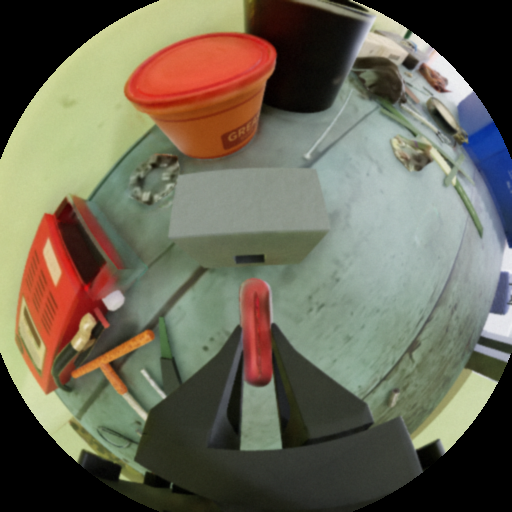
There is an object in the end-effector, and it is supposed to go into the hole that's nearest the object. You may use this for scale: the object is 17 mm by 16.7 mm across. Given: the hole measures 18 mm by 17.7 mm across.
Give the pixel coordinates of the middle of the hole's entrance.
[249, 259]

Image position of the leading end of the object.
[255, 279]

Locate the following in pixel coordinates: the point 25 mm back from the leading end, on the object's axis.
[257, 320]

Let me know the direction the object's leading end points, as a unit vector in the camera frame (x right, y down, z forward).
[-0.04, -0.98, 0.19]

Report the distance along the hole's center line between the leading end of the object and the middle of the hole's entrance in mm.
10.1 mm

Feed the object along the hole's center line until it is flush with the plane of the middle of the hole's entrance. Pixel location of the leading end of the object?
[254, 262]

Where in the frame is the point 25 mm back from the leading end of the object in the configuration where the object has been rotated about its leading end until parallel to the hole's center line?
[257, 321]

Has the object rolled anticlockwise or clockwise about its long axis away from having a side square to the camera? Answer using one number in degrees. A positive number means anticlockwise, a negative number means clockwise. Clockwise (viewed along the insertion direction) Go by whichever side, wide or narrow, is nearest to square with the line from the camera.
+10

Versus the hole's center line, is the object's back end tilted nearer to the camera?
No

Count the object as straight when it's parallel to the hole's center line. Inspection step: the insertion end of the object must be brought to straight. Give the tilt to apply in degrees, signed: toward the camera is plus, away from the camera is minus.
-5°

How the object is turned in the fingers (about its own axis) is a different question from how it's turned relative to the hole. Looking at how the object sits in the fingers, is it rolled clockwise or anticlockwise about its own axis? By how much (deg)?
9° anticlockwise

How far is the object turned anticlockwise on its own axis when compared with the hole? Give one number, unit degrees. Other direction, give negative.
+10

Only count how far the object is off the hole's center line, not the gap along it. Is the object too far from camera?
Yes
